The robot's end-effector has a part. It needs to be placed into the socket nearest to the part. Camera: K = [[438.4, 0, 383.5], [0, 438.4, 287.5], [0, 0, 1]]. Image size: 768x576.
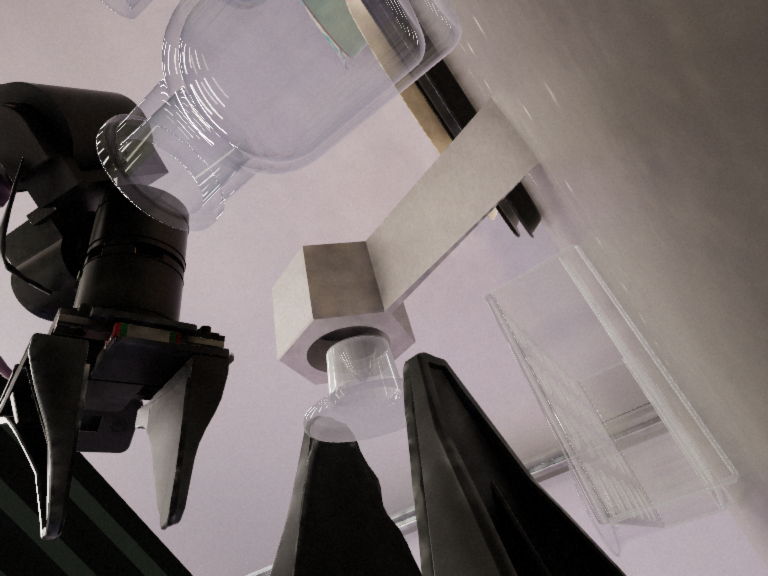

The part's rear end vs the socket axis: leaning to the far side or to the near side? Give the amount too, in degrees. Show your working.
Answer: If it were straight, the part would be seen about 59° from end-on
It's seen about 64° from end-on
Its rear end leans 64 - 59 = 5° to the far side, so its leading end points to the near side
=> 5 deg to the far side

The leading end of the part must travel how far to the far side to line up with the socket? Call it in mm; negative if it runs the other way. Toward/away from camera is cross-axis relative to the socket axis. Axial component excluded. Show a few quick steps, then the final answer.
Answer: Leading end at (357, 350), socket at (349, 351)
Gap along the axis ≈ 3.1 mm
Pushed straight in, it lands at (355, 342)
Its miss has a component of 6.9 px to the near side
Scale that way ≈ 1.64 px/mm
Offset = 6.9 / 1.64 = 4.2 mm
=> 4.2
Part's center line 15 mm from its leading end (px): (367, 395)
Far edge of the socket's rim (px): (353, 371)
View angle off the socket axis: 59 deg
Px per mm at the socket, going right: 3.1
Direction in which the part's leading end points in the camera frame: [-0.22, -0.80, 0.55]
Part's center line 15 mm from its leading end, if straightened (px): (366, 393)
